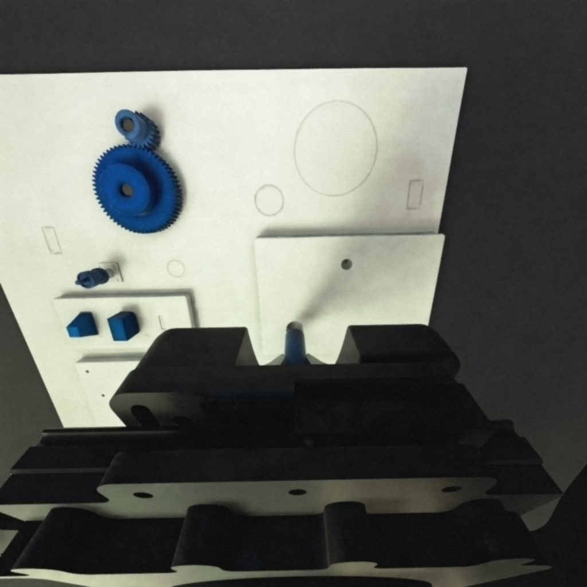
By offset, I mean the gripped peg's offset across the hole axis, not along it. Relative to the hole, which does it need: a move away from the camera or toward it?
away
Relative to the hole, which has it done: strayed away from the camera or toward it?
toward
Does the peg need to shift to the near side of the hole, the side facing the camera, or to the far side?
far
